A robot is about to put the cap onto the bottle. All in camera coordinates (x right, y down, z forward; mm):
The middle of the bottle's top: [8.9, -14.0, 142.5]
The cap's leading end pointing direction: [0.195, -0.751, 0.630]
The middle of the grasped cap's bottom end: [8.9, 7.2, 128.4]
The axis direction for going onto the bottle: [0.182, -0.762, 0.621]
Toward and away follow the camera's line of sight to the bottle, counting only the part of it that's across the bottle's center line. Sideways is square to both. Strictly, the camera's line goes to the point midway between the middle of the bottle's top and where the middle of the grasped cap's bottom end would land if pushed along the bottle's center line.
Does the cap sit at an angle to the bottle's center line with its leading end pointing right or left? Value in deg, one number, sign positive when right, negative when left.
1
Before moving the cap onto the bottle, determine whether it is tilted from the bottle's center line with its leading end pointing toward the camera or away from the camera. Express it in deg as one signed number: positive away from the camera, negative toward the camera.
1
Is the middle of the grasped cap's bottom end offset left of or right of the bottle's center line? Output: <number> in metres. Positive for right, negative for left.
0.0048
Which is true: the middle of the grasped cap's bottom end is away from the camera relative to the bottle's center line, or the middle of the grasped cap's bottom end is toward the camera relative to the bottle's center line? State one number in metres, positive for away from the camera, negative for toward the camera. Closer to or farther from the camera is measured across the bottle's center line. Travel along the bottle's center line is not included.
0.0022
